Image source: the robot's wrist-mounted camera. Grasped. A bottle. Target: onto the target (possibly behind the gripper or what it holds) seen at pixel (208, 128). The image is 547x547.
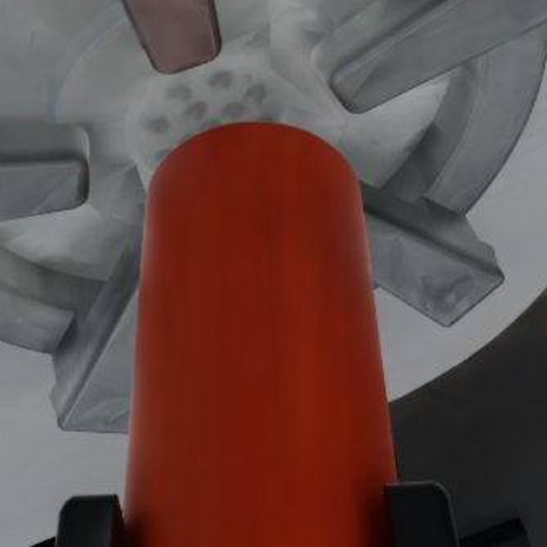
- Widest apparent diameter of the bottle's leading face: 213 px
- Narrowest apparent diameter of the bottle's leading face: 157 px
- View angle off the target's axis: 42°
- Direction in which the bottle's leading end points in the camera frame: [0.00, -0.64, 0.77]
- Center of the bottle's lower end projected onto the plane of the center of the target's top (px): (227,128)
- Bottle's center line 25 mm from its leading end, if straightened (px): (293,312)
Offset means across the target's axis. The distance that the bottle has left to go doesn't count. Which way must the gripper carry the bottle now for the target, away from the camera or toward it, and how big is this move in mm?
Toward the camera, 1.6 mm.
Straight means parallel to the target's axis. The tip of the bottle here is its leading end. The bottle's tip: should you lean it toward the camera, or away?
toward
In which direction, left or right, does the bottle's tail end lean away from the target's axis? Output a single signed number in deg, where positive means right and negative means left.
-12
